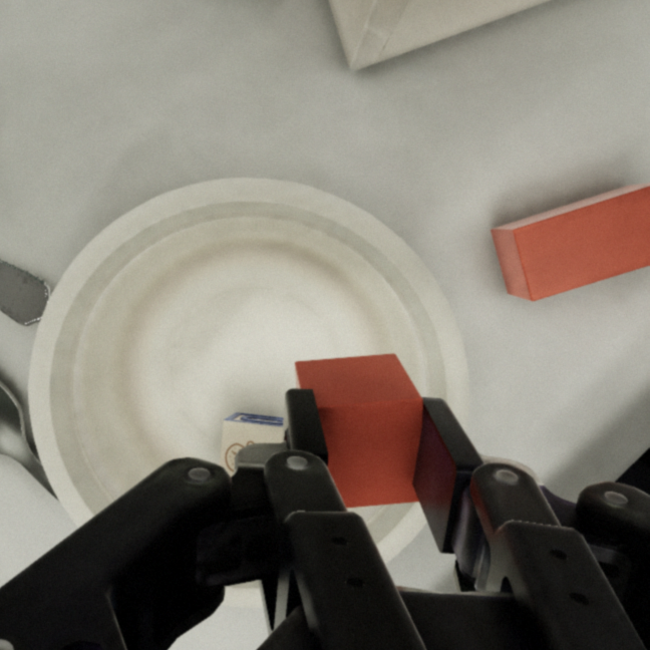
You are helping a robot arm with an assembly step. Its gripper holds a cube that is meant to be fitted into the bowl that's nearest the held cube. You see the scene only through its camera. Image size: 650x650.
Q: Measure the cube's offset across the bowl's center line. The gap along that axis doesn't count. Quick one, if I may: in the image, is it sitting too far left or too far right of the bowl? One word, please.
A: right

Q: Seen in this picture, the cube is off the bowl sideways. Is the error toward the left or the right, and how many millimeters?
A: Toward the right, 31.9 mm

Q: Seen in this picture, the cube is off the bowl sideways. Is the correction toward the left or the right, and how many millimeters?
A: Toward the left, 31.9 mm

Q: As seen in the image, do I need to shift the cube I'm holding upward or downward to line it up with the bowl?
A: downward

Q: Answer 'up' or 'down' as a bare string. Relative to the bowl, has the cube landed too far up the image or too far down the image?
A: up

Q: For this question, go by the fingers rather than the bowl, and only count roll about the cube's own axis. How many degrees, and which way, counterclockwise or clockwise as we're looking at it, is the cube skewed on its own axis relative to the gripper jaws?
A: 8.4 degrees counterclockwise

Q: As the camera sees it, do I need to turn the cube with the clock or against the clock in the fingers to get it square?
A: with

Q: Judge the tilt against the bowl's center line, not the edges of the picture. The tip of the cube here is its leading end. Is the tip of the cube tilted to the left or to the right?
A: The tip is tilted to the left.

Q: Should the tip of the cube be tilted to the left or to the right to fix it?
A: The tip should be tilted to the right.

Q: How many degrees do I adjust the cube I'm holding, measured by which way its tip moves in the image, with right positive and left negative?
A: 4.9°

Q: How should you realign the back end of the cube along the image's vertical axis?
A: Tilt it up

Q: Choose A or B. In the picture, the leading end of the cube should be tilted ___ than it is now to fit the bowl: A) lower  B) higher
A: A
